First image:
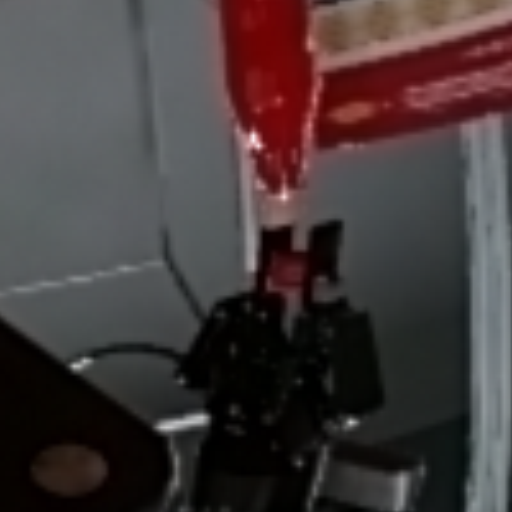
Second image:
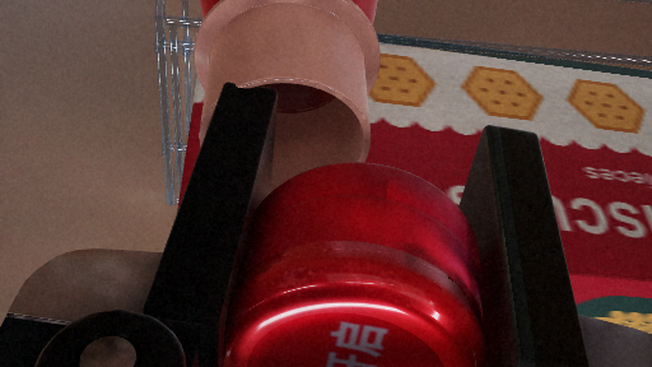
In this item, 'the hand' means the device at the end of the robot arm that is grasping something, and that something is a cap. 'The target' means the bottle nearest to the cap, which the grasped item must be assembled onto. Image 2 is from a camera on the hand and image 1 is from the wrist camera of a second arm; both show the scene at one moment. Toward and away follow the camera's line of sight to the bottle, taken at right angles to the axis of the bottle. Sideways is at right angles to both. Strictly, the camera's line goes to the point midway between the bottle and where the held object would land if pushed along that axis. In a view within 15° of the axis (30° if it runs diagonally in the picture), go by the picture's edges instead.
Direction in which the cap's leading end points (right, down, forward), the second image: [0.11, -0.58, 0.81]
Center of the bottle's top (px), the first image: (283, 221)
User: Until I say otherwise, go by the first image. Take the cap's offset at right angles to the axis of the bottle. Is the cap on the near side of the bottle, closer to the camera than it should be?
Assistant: Yes
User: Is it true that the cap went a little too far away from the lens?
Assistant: No
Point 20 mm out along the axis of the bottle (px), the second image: (283, 264)
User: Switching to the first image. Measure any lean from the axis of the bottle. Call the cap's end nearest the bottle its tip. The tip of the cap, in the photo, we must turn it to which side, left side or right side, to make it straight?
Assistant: left
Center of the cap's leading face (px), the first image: (298, 253)
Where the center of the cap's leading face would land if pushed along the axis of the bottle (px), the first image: (296, 220)
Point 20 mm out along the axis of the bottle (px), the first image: (285, 257)
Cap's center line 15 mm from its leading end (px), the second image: (350, 351)
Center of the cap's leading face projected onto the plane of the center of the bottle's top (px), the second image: (352, 147)
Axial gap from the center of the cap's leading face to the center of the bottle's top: 19 mm
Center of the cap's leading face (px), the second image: (360, 256)
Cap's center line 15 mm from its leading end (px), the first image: (292, 281)
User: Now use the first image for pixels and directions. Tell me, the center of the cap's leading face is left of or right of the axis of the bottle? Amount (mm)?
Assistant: Right, 7 mm
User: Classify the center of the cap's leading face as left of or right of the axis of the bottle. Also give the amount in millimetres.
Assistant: Right, 7 mm
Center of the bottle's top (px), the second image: (285, 144)
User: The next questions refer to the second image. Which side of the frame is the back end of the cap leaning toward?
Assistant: Left
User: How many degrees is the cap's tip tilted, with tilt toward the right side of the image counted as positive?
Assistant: 7.8°
